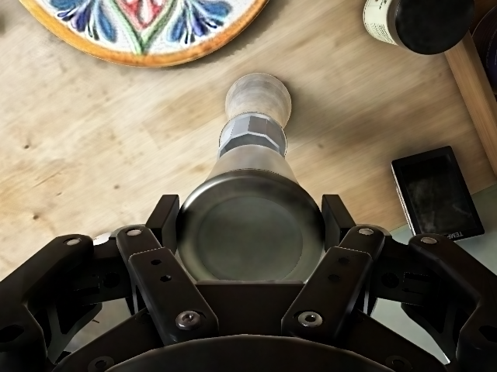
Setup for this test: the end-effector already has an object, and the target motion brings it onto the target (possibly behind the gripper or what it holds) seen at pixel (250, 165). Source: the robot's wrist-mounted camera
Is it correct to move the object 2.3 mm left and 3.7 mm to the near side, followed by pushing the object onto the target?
Yes. It's already straight, so go ahead.
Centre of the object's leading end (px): (252, 184)
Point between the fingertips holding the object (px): (250, 209)
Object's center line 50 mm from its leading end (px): (250, 229)
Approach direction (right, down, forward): [0.05, -0.39, 0.92]
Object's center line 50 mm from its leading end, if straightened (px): (247, 227)
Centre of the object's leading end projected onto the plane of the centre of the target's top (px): (253, 171)
